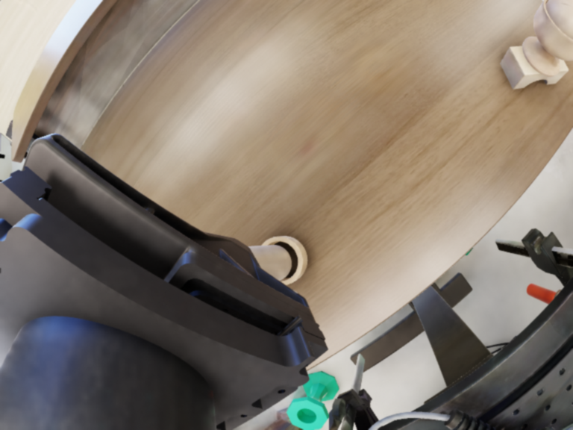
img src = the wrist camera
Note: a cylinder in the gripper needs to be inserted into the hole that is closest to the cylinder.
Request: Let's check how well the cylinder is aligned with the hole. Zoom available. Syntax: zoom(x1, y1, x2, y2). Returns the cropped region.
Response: zoom(220, 210, 320, 310)
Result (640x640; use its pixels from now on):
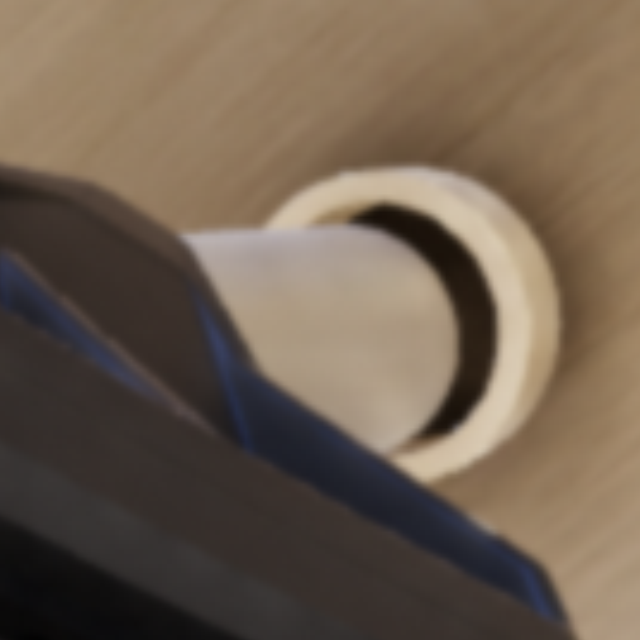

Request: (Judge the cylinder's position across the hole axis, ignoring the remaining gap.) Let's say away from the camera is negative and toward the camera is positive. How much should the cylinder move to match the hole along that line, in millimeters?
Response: +3.5 mm

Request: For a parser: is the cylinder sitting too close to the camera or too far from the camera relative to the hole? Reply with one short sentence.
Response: It is too far from the camera.

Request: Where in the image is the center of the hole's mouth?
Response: (375, 330)

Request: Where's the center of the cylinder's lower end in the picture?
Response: (350, 339)

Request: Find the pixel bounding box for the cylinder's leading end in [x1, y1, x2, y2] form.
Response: [245, 225, 459, 453]

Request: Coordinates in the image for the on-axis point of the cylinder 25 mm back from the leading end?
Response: (269, 358)

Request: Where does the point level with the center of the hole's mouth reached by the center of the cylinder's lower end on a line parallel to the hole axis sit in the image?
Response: (351, 339)

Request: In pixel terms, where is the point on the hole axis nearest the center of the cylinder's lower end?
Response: (374, 330)
